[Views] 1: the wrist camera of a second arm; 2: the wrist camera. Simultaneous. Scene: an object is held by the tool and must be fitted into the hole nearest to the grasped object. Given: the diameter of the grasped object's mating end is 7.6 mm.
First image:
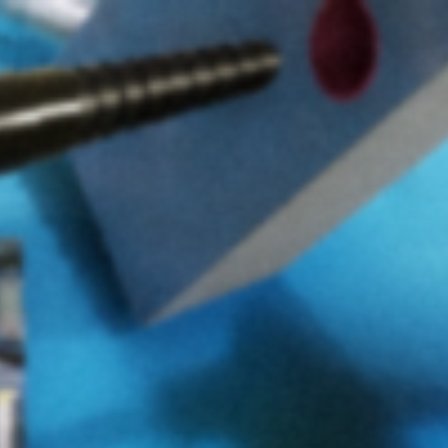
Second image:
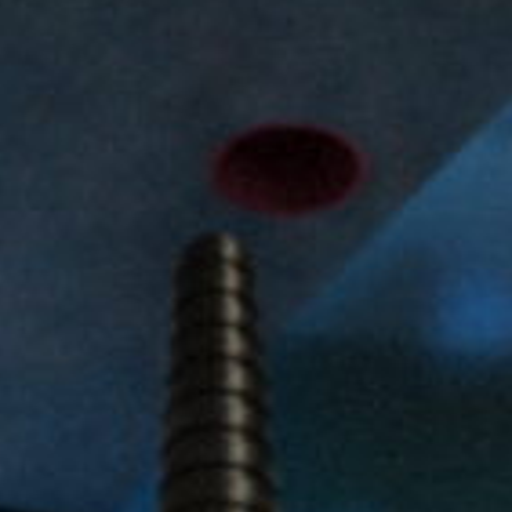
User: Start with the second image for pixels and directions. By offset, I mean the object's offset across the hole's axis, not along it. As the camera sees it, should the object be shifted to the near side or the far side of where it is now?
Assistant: the near side
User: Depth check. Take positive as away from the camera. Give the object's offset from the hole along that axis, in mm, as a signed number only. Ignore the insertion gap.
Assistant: +4
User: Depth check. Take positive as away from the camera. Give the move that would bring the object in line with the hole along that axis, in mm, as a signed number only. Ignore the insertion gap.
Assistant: -4
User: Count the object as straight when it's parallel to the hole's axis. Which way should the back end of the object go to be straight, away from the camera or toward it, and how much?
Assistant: Away from the camera, 9 degrees.
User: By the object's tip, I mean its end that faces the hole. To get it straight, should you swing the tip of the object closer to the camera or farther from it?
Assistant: closer
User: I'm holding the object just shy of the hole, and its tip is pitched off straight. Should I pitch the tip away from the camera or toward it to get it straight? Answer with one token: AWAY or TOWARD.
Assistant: TOWARD
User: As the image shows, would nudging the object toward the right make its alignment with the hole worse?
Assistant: No
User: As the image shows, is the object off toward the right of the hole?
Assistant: No
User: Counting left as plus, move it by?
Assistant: -6 mm
